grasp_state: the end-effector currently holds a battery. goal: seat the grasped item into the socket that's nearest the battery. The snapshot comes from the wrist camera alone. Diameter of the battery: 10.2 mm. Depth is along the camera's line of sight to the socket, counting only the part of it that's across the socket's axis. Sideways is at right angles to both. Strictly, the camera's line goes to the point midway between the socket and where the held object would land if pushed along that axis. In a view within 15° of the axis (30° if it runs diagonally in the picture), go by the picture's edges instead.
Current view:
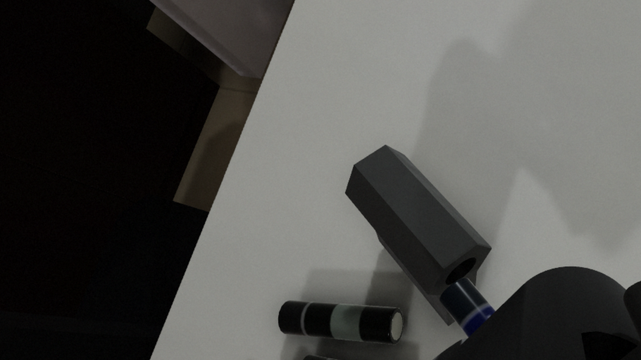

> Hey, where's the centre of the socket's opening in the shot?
[460, 271]

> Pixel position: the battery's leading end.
[451, 286]

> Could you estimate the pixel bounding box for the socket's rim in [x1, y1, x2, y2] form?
[445, 257, 476, 285]

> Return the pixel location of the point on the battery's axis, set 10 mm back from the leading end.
[473, 313]

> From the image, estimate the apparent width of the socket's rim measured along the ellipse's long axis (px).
39 px

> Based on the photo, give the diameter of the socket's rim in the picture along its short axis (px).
12 px

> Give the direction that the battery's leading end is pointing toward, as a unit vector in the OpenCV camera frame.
[-0.58, -0.70, 0.42]

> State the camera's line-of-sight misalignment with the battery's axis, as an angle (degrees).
73°

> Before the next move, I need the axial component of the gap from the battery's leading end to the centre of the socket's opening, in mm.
3.1 mm

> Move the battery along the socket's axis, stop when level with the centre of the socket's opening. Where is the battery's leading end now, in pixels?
[444, 278]

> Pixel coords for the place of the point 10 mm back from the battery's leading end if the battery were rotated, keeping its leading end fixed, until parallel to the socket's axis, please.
[473, 313]

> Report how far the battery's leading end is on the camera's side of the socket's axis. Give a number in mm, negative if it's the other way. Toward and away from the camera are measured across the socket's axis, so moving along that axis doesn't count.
+4.9

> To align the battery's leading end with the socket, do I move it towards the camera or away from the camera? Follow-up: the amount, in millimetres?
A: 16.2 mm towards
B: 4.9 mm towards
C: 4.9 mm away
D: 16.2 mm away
C
